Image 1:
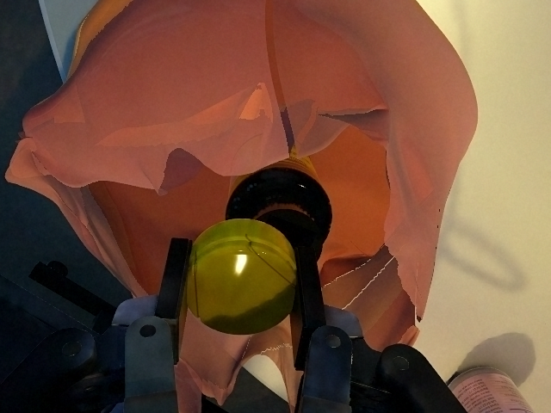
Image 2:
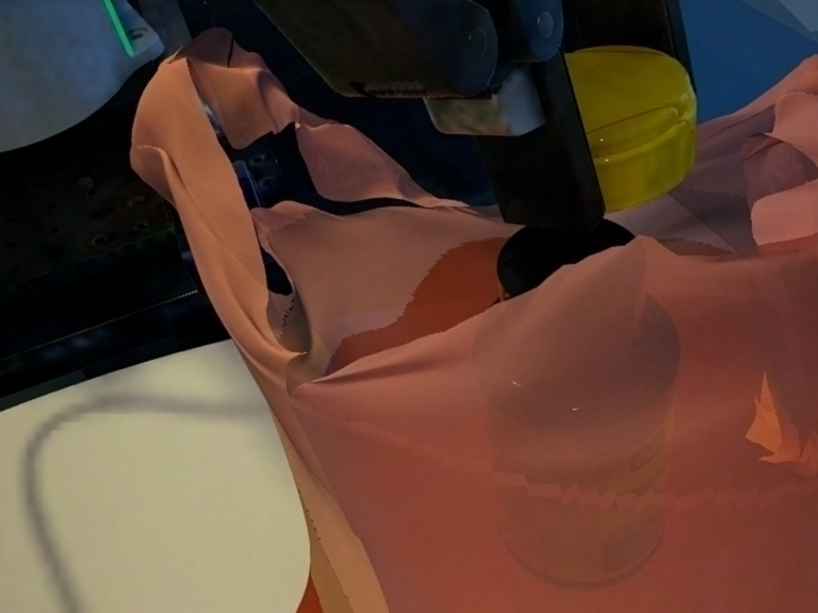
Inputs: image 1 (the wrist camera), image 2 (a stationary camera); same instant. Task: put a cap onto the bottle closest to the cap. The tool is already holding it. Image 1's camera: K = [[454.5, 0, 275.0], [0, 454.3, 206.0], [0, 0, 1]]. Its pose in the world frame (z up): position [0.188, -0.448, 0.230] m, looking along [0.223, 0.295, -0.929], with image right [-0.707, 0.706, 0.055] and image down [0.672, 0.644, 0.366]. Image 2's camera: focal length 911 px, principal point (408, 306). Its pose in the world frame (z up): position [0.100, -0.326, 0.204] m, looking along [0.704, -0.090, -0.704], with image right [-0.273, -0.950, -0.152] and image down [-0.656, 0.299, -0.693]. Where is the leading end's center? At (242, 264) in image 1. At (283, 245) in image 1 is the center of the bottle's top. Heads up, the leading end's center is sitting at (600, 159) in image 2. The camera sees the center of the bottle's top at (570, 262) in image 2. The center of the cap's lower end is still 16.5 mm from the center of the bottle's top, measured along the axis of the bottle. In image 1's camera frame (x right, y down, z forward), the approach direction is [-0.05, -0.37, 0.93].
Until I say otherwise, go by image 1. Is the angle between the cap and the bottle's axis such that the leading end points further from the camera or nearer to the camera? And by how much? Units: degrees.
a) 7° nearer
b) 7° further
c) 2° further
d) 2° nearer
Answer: a
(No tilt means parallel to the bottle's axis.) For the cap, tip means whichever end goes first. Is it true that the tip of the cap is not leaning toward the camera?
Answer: No
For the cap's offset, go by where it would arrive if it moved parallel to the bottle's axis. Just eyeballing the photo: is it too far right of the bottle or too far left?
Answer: It's too far left.
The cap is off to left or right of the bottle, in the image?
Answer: Left
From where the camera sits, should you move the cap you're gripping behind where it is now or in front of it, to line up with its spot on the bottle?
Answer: Behind
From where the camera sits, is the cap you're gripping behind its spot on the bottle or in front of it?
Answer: In front
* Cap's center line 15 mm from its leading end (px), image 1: (241, 290)
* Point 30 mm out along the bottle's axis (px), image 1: (289, 284)
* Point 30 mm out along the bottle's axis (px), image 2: (566, 151)
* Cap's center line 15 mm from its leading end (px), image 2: (592, 98)
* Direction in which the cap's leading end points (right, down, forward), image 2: [0.25, 0.73, 0.63]
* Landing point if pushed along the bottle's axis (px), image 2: (600, 217)
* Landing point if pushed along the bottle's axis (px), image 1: (243, 244)
